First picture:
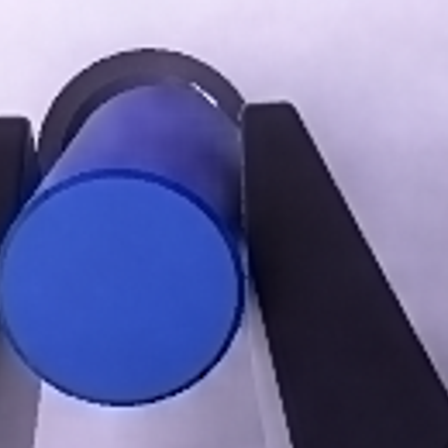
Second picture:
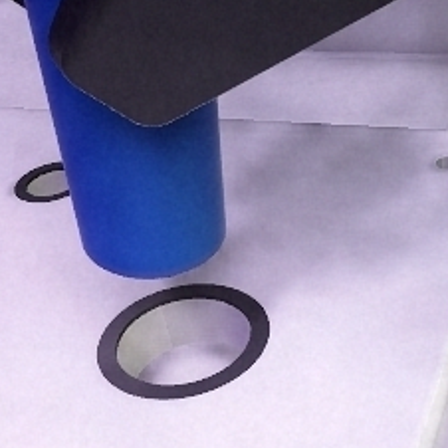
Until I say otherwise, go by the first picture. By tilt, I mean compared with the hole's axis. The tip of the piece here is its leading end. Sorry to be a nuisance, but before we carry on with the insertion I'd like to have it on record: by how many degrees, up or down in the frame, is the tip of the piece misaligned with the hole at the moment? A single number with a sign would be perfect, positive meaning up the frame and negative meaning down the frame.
+4°

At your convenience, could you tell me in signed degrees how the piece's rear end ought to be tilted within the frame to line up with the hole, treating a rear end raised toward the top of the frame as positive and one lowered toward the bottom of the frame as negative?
+4°

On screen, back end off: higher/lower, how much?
Lower, 4°

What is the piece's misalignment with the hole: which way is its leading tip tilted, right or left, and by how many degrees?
Right, 8 degrees
